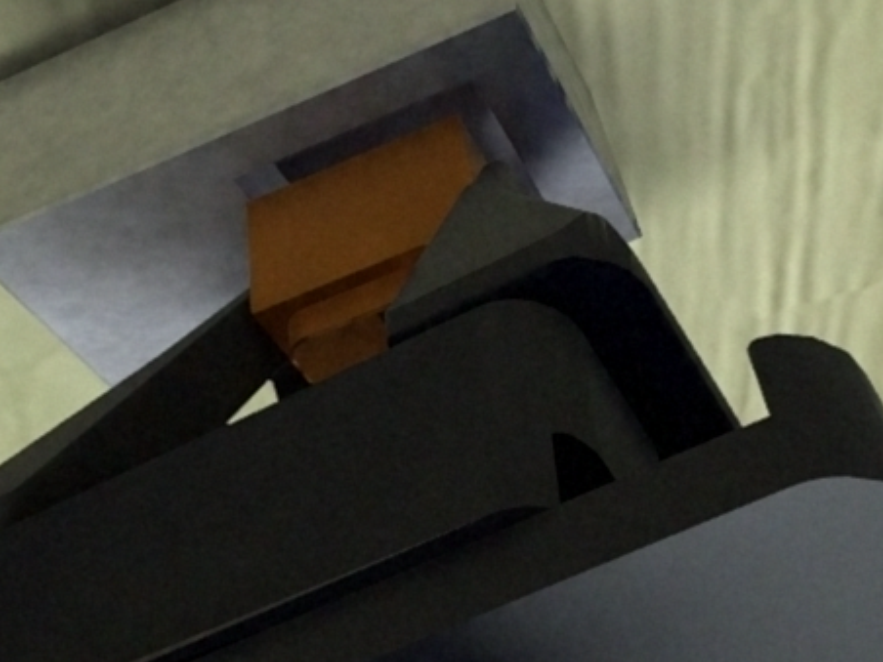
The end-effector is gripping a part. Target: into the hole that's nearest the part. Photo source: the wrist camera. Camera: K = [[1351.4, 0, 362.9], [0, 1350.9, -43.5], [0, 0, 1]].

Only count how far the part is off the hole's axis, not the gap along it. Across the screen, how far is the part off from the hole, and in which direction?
1 mm to the left
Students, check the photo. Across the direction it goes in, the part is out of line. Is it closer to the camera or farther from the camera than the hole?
Farther
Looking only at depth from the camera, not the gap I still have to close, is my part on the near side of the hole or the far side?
It's on the far side.
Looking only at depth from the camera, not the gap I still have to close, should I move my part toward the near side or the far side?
Toward the near side.
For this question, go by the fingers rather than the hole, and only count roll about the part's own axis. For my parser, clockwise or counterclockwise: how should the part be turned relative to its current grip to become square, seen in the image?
counterclockwise
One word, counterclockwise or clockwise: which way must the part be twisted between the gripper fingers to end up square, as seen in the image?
counterclockwise
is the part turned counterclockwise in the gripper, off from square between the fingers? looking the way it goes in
no
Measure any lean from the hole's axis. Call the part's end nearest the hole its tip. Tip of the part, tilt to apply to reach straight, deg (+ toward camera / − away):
1.6°
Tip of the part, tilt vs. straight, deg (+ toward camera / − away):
-1.6°
